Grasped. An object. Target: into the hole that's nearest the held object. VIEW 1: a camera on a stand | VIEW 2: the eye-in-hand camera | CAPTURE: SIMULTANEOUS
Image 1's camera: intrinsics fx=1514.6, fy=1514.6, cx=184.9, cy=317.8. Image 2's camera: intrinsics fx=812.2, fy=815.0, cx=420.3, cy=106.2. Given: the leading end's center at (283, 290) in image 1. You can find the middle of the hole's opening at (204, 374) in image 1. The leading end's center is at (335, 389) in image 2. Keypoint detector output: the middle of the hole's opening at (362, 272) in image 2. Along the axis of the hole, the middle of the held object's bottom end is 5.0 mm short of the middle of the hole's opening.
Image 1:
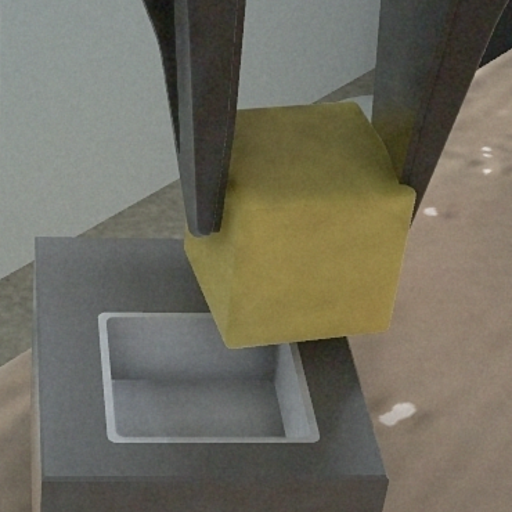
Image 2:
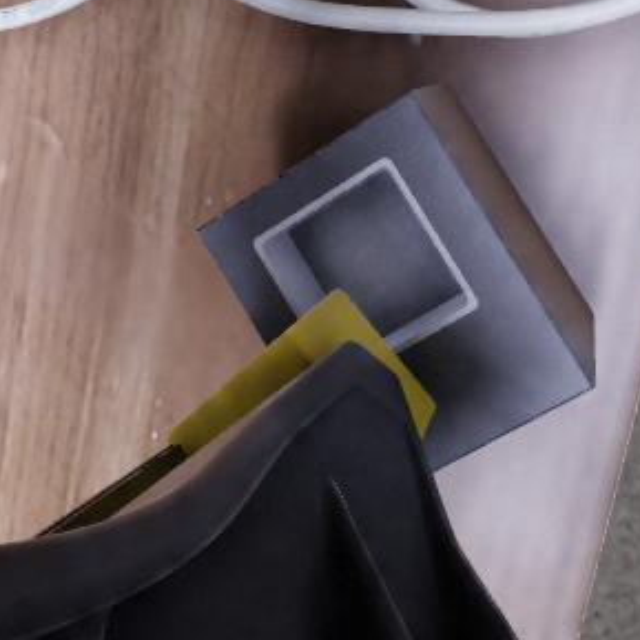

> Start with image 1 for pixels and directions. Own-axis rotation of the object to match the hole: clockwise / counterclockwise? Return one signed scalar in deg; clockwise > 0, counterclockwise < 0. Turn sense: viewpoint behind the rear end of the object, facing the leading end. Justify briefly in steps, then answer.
Across its leading end, its midline runs from (202, 299) to (361, 282)
Matched to the hole, that would run from (200, 290) to (365, 290)
So it's rolled about 9° counterclockwise
So: 9

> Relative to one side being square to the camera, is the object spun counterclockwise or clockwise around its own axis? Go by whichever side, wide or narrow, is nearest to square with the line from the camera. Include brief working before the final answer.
Across its leading end, its midline runs from (202, 299) to (361, 282)
Square to the camera, that would run from (200, 279) to (366, 302)
So it's rolled about 22° counterclockwise
So: Counterclockwise

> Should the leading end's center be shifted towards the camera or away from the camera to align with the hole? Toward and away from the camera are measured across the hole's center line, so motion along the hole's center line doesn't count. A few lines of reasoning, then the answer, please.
Image 1: leading end at (283, 290), hole at (204, 374)
Image 2: leading end at (335, 389), hole at (362, 272)
Let g be the gap along the axis, d the offset away from image 1's camera, and s the offset to the right in image 1
s ≈ 9.8 mm
In image 1 it looks 13.7 mm out along the axis: 0.78 g + 0.63 d - 0.02 s = 13.7
In image 2 it looks 10.4 mm across the axis (right is positive): 0.91 d - 0.42 s = 10.4
Solving: g = 4.9 mm, d = 16.0 mm
So: Towards

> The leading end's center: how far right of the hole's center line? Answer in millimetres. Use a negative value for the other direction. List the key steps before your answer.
Leading end at (283, 290), hole at (204, 374)
Gap along the axis ≈ 5.0 mm
Pushed straight in, it lands at (279, 317)
Its miss has a component of 66.8 px right
Scale that way ≈ 6.8 px/mm
Offset = 66.8 / 6.8 = 9.8 mm
So: 9.8

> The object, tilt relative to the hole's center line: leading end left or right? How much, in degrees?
0°
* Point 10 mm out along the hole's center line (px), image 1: (210, 318)
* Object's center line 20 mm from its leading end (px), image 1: (299, 178)
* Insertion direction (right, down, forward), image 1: [-0.08, 0.80, 0.60]
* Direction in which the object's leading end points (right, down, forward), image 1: [-0.07, 0.78, 0.62]
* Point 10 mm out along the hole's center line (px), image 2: (345, 290)
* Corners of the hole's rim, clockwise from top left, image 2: (259, 243), (385, 164), (471, 303), (340, 377)
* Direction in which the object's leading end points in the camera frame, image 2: [0.21, -0.04, 0.98]
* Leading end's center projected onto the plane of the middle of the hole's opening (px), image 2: (344, 377)
